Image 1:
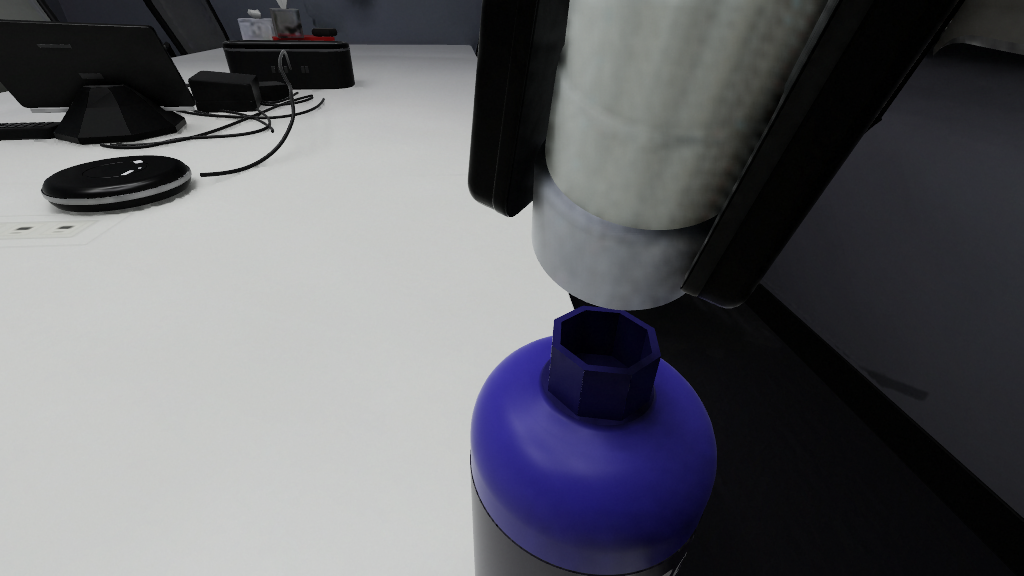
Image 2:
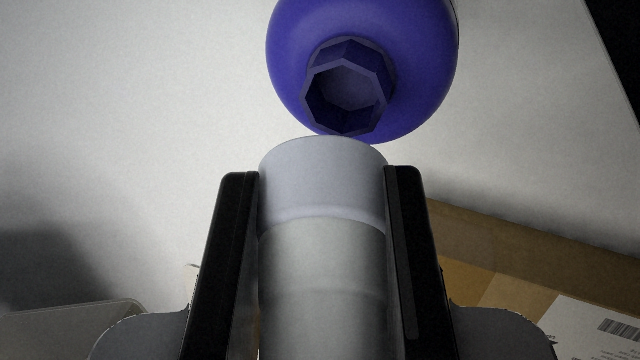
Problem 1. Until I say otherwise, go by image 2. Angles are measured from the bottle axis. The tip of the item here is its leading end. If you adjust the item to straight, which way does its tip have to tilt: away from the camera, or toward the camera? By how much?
Away from the camera, 19 degrees

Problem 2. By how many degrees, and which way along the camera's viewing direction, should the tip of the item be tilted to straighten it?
19° away from the camera

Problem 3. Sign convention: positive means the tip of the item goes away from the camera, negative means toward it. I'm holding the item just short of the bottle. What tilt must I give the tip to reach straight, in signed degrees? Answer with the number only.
19

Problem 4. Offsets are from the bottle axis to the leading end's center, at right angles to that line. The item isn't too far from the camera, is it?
Yes, it is.

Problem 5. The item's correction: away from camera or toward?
Toward the camera.

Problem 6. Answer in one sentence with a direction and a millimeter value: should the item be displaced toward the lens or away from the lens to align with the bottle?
It should be displaced 4 mm toward the lens.

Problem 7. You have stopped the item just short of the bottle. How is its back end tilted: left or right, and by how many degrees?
Right, 17°

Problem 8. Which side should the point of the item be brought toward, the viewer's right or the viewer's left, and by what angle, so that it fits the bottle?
The viewer's right, 17°

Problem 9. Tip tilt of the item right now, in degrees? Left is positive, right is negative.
+17°

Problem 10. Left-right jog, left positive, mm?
1 mm

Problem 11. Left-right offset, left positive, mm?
-1 mm
